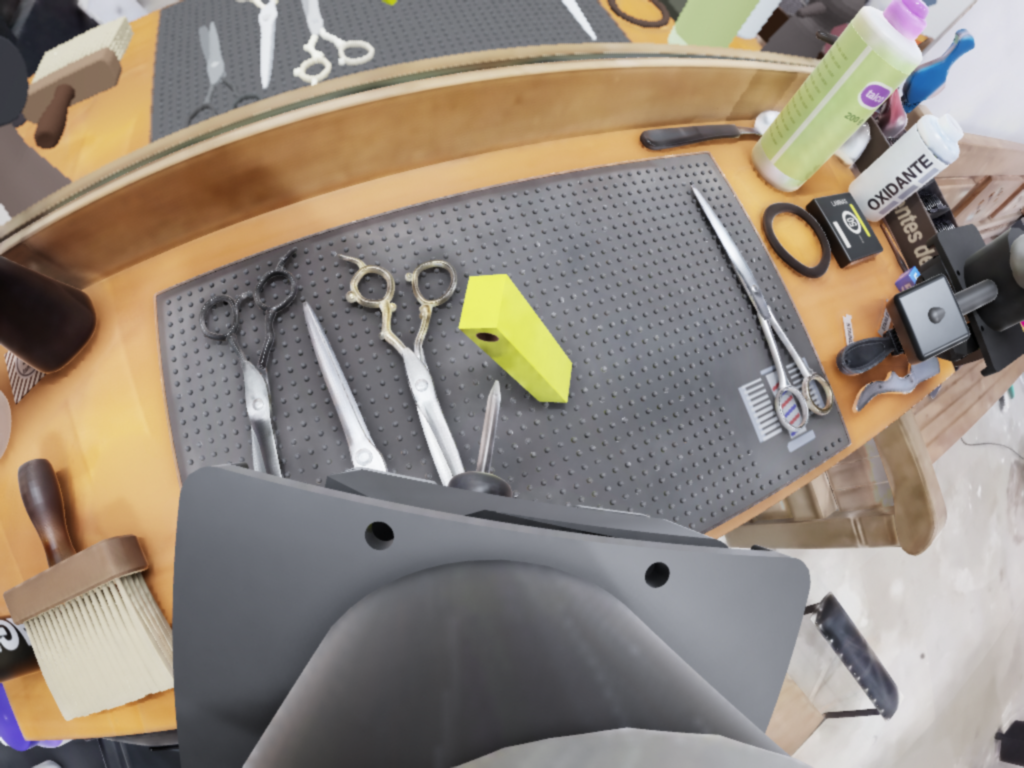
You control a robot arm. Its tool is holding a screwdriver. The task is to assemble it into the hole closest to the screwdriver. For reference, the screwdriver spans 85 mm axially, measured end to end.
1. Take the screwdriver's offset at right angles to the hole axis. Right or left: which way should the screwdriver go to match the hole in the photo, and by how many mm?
Left, 6.6 mm
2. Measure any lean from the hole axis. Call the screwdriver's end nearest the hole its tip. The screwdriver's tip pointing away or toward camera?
away
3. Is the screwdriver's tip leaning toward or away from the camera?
It's leaning away from the camera.
